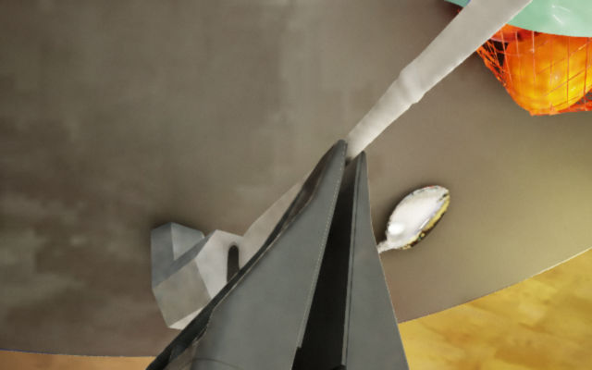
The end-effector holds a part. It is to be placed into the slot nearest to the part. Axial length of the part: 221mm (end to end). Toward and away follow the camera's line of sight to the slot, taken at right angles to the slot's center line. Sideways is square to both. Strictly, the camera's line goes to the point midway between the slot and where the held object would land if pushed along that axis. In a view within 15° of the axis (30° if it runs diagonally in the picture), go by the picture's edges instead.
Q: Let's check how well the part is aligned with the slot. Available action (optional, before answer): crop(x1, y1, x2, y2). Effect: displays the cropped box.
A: crop(200, 240, 320, 360)
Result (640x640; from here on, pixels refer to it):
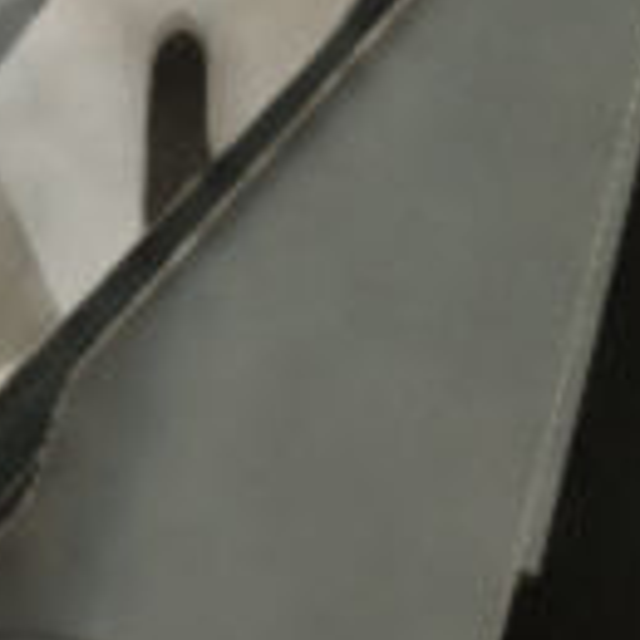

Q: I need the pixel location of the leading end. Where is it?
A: (219, 111)

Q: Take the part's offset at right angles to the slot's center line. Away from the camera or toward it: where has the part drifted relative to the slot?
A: Away from it

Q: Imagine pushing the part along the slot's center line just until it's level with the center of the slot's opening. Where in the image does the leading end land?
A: (208, 118)

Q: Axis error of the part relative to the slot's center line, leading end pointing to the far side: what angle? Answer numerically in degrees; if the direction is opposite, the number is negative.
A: 2

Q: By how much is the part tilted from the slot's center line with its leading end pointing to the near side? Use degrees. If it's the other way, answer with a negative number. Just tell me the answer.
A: -2

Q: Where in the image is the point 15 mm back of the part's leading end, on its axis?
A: (298, 28)

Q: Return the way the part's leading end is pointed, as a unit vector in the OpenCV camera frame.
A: [-0.49, 0.54, 0.69]

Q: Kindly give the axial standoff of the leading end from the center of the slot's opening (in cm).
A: 0.2 cm

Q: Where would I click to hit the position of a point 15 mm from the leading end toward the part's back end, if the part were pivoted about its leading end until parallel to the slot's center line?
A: (318, 48)

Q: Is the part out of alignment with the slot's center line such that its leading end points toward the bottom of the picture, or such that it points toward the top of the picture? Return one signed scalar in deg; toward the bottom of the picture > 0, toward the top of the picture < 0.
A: 8

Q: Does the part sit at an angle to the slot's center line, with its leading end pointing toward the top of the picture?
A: No

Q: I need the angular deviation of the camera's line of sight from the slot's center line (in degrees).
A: 36°

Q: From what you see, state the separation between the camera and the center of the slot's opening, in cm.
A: 22.3 cm

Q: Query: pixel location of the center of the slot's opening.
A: (180, 153)
